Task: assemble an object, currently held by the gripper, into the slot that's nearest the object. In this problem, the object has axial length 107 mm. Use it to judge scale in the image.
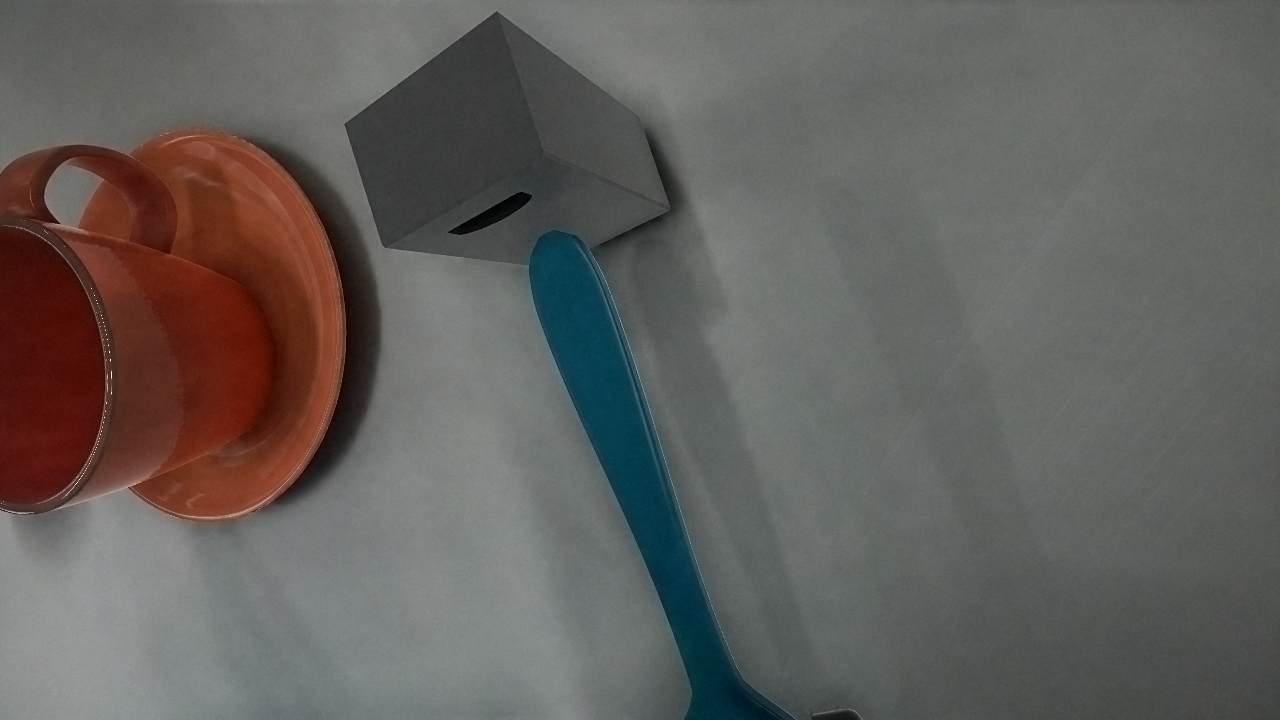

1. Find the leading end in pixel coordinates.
(548, 234)
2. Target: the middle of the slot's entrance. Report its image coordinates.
(493, 215)
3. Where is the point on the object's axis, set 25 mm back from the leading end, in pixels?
(608, 383)
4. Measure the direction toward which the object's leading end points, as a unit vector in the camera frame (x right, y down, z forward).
[-0.37, -0.93, 0.04]
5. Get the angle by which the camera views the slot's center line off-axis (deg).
69
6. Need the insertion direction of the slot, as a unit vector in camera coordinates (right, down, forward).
[-0.32, -0.95, 0.06]
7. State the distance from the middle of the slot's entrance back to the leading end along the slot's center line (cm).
0.42
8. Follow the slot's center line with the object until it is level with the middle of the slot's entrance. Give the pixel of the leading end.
(540, 209)
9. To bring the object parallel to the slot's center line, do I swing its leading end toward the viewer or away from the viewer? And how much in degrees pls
1° away
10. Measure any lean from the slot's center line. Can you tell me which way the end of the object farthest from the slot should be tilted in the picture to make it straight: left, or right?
Left
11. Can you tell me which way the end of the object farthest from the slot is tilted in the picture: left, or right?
Right
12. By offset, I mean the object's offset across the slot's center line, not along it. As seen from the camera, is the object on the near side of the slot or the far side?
far
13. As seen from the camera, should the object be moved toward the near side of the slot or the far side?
near
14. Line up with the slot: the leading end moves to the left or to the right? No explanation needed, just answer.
left
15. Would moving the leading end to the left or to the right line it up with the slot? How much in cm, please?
0.70 cm left
